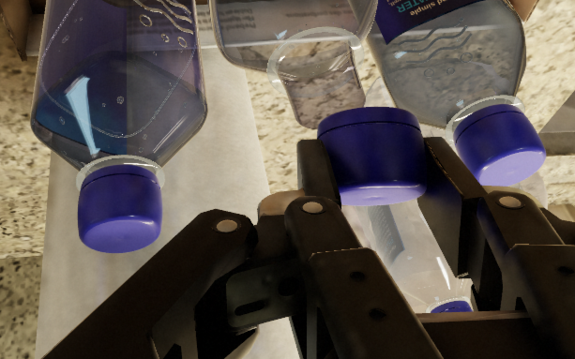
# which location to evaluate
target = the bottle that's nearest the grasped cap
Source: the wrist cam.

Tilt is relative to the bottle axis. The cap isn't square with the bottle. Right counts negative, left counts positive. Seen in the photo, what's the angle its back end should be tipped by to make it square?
-14°

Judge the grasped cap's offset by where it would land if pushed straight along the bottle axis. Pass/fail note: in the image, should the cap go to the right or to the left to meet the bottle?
To the left

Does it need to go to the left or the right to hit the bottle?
left

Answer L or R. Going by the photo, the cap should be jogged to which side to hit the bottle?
L

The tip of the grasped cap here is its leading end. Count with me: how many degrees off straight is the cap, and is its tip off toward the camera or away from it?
15 degrees, toward the camera.

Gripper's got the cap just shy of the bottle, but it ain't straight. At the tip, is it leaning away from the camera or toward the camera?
Toward

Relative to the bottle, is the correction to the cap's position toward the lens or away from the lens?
Away from the lens

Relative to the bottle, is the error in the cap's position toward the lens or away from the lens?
Toward the lens
